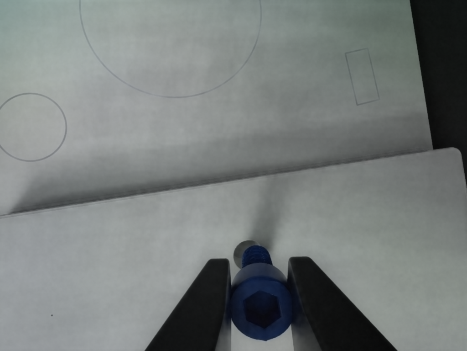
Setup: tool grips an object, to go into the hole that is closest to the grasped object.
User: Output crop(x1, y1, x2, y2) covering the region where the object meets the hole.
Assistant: crop(200, 220, 300, 320)
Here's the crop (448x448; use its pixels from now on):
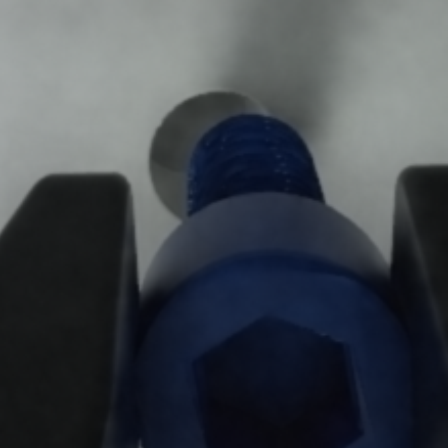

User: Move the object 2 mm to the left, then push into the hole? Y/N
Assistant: No. Tilt the object's rear end 8 degrees to the right and 4 degrees toward the top of the picture, pivoting on its leading end. Then make that move, and guide it straight in.
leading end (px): (251, 173)
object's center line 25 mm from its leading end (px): (271, 357)
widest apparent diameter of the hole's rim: 136 px
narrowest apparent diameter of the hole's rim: 130 px
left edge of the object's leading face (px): (187, 172)
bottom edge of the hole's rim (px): (217, 228)
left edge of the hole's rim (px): (150, 161)
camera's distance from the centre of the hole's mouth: 9.0 cm
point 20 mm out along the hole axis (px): (277, 256)
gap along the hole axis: 3 mm
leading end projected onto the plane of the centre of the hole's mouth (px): (242, 161)
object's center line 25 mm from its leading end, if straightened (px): (350, 316)
